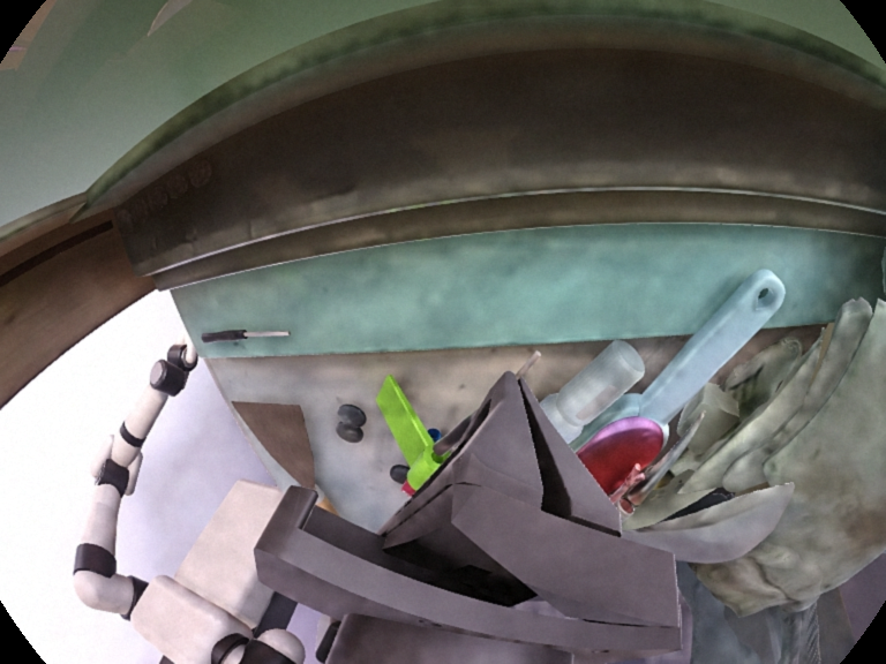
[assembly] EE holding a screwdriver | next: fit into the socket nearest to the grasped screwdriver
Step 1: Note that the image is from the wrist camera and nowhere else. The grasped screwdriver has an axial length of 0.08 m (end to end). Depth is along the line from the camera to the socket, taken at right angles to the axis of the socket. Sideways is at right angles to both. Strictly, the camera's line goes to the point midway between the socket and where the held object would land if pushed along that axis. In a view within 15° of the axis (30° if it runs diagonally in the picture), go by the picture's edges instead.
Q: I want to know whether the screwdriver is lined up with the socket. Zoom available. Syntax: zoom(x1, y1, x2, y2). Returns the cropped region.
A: zoom(370, 360, 490, 480)
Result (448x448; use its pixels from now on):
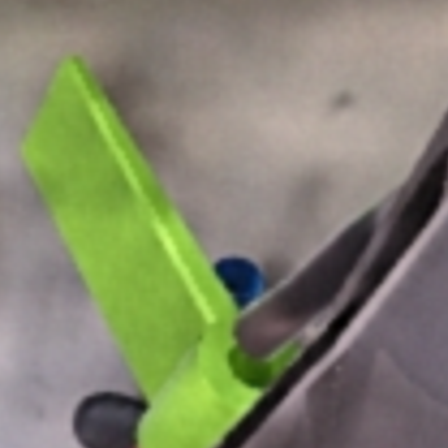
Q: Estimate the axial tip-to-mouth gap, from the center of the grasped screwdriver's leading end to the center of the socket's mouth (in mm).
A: 9.5
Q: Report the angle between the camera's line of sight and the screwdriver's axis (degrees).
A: 41
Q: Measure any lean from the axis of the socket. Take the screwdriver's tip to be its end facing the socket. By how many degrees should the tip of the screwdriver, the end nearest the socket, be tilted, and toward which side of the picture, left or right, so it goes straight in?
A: 12° to the right
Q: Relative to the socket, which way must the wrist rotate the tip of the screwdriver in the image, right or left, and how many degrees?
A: Right, 12 degrees
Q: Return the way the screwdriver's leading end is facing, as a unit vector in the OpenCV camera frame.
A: [-0.54, 0.61, 0.58]
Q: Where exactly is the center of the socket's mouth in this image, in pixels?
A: (255, 366)
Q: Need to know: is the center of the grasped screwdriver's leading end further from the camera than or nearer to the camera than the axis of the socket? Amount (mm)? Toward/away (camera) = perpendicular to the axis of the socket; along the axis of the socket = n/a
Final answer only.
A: 4.1 mm nearer
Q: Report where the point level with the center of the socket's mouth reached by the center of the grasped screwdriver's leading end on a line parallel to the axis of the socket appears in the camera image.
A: (228, 372)
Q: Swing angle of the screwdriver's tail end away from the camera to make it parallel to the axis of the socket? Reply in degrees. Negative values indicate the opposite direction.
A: +3
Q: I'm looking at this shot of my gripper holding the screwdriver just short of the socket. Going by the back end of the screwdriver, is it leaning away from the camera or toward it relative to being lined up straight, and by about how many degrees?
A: Toward the camera, 3°
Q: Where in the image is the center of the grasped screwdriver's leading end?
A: (255, 336)
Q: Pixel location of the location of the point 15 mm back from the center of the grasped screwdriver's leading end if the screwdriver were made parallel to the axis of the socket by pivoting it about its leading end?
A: (302, 273)
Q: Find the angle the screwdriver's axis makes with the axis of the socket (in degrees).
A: 12
